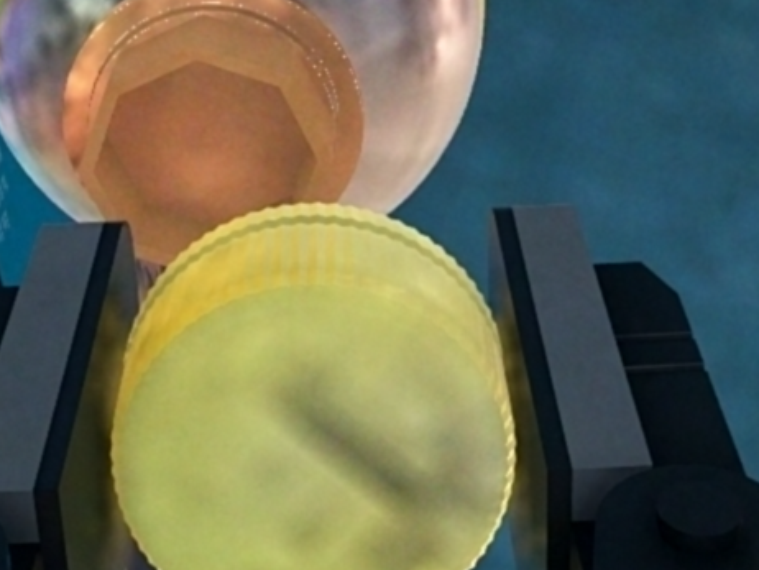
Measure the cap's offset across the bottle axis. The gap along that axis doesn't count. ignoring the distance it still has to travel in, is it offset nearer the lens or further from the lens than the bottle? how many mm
further from the lens, 2 mm
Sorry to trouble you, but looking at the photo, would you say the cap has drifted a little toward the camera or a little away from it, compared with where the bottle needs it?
away
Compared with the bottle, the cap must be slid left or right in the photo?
Left
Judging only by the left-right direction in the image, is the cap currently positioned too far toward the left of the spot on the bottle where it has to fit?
No
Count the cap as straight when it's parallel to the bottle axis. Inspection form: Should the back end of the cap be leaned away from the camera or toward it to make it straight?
The back end should be leaned 3° away from the camera.
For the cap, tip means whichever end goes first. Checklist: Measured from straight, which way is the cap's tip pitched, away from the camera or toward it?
The tip is pitched 3° away from the camera.
